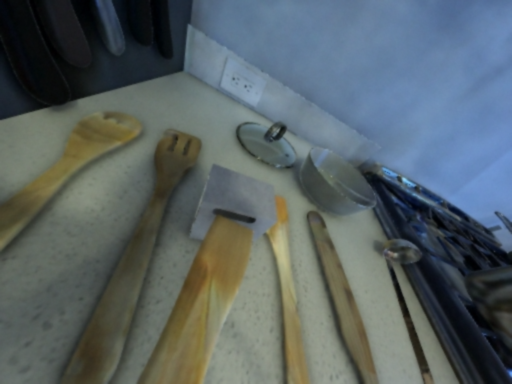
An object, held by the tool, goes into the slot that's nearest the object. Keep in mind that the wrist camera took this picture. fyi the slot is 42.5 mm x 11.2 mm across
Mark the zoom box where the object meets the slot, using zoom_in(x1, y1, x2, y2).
zoom_in(50, 154, 280, 384)
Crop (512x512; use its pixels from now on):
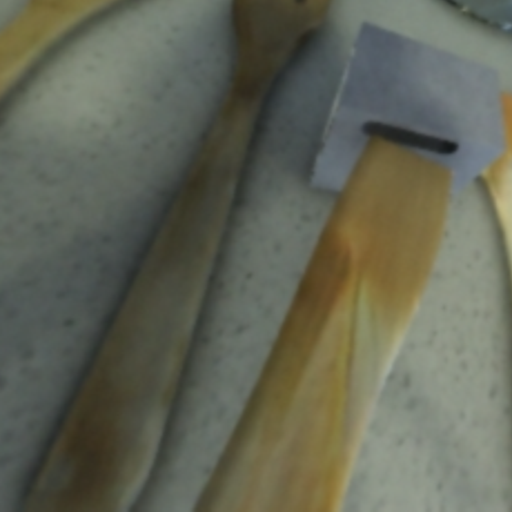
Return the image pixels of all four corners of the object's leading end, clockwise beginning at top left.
(373, 131), (455, 169), (449, 178), (368, 141)
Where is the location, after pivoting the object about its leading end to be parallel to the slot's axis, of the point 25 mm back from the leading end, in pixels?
(406, 214)
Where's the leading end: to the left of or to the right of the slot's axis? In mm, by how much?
1.1 mm right
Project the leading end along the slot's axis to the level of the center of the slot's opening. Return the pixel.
(413, 142)
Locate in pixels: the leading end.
(412, 155)
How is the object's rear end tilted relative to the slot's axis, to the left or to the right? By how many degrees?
6.3 degrees left
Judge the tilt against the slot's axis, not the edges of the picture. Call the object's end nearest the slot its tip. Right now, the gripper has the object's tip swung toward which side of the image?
Right
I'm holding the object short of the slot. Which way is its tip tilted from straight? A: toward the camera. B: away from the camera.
B
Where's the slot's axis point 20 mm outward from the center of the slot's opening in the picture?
(406, 183)
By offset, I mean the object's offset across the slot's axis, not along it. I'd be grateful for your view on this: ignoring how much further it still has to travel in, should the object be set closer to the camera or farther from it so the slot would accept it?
closer
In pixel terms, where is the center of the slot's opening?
(411, 139)
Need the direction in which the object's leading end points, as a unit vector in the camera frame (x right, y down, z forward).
[0.05, -0.40, 0.91]
